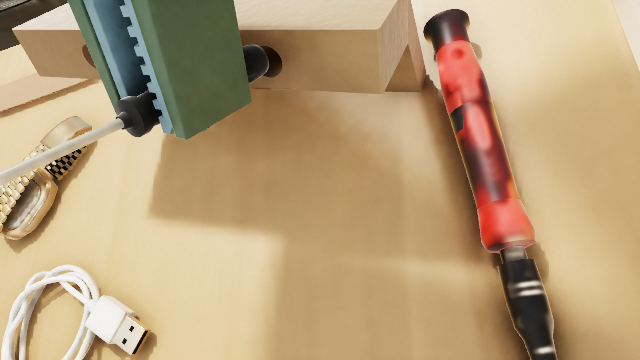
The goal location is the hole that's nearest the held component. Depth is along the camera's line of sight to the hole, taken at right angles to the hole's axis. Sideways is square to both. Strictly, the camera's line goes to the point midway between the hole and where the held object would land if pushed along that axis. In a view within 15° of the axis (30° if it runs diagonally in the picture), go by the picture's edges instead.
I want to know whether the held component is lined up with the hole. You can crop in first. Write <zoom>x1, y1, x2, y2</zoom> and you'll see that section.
<zoom>200, 0, 320, 120</zoom>
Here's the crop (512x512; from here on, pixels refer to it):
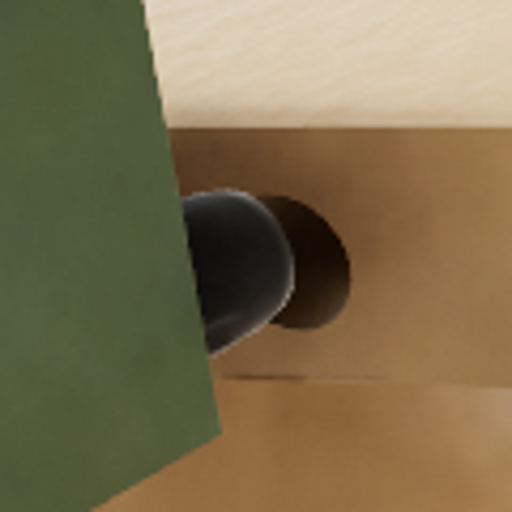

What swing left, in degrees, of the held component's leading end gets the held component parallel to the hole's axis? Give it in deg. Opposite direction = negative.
13

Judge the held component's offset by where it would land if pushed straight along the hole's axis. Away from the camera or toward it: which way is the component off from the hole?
toward

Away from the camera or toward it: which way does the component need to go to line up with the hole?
away
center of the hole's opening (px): [285, 264]
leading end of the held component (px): [250, 251]
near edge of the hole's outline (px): [327, 222]
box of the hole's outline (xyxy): [219, 194, 351, 330]
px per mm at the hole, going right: 13.7
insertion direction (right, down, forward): [0.34, -0.63, 0.69]
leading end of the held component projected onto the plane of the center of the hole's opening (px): [294, 208]
